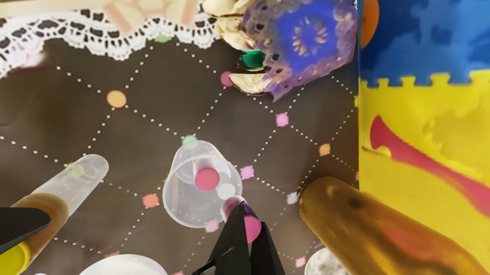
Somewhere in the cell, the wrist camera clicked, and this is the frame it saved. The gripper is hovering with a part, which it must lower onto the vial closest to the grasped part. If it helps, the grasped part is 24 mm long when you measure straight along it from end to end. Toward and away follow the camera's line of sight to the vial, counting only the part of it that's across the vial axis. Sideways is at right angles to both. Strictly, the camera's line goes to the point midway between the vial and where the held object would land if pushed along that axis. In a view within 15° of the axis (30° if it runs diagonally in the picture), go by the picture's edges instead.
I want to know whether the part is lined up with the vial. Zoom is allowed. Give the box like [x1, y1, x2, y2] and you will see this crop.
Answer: [210, 150, 310, 250]
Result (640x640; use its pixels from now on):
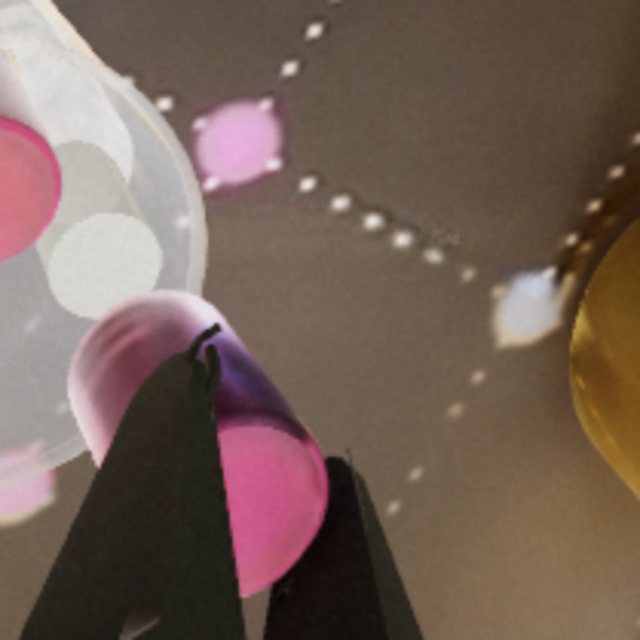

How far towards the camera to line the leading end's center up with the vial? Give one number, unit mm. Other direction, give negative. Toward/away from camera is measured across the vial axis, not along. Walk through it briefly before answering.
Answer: Leading end at (153, 372), vial at (105, 266)
Gap along the axis ≈ 18.8 mm
Pushed straight on, it lands at (113, 281)
Its miss has a component of 17.2 px further from the camera
Scale that way ≈ 8.1 px/mm
Offset = 17.2 / 8.1 = 2.1 mm
=> 2.1

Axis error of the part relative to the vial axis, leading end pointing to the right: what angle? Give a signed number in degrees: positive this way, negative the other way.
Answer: -4

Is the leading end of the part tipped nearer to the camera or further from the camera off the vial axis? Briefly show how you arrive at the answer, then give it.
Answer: Leading end at (153, 372)
20 mm back along its center line: (222, 487)
If it were straight, that would be at (210, 500)
The difference has a component of 5.9 px nearer to the camera
At about 10.04 px/mm, that's 5.9 / 10.04 = 0.6 mm
Its back end leans asin(0.6 / 20) = 2° that way, so its leading end points further from the camera
=> further
